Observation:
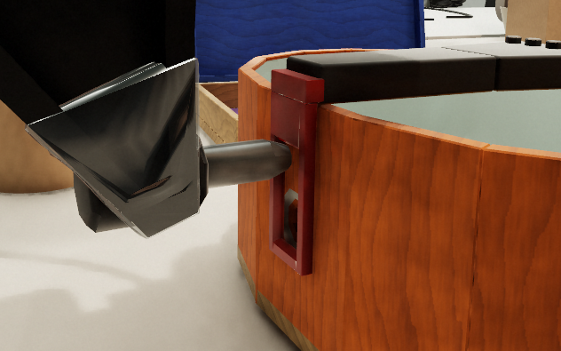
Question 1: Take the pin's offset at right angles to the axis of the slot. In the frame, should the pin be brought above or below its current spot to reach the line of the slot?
Below
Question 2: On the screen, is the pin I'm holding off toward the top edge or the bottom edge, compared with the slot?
top
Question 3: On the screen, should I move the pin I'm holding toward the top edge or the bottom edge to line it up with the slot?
bottom
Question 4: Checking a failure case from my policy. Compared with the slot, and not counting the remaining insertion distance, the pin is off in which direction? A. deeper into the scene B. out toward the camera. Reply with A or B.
B
